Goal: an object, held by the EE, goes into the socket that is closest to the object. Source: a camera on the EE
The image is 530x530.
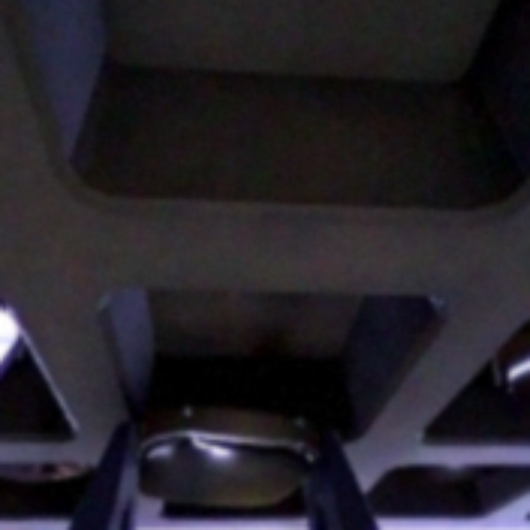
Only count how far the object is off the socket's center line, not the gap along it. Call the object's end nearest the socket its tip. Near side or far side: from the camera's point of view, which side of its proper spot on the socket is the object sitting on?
Far side
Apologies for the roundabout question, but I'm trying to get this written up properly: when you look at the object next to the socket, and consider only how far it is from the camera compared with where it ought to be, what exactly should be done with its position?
Move it closer to the camera
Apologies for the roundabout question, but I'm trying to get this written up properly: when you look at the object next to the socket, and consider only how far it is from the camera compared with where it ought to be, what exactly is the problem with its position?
It's too far from the camera
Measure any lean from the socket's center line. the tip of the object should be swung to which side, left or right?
left
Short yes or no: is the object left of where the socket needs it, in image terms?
Yes
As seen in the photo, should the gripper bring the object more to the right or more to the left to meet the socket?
It should bring it more to the right.
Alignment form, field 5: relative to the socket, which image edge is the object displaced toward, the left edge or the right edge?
Left edge
